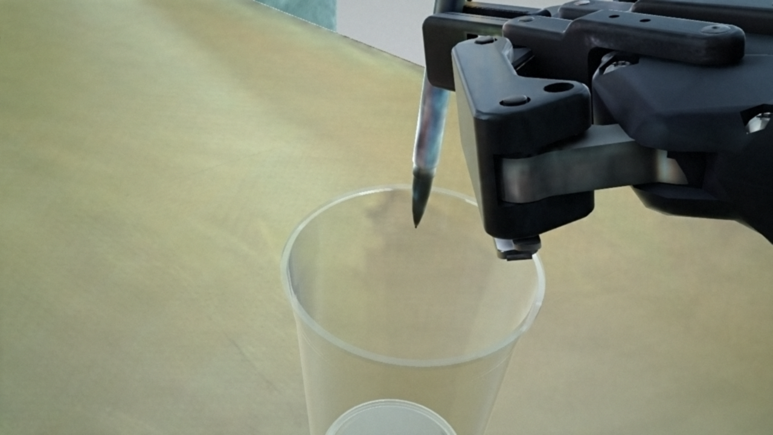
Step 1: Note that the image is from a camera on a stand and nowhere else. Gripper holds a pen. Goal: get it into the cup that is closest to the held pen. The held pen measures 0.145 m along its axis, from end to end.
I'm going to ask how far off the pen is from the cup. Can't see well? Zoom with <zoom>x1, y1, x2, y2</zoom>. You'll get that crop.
<zoom>190, 15, 610, 435</zoom>
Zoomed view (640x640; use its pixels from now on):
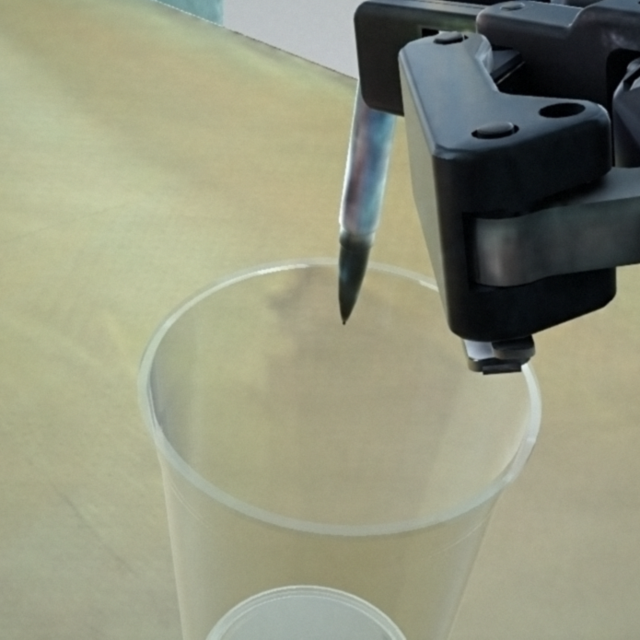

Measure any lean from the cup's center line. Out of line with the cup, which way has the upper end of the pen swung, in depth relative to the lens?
Toward the lens

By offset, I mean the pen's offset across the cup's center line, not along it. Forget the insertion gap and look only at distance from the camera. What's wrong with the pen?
Too far from the camera.

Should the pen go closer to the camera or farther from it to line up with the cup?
Closer
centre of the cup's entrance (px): (340, 381)
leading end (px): (344, 323)
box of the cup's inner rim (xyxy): [151, 264, 528, 525]
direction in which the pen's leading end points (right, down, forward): [-0.09, 0.74, 0.67]
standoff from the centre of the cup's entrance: 4.2 mm
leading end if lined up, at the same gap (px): (341, 368)
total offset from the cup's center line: 15.3 mm
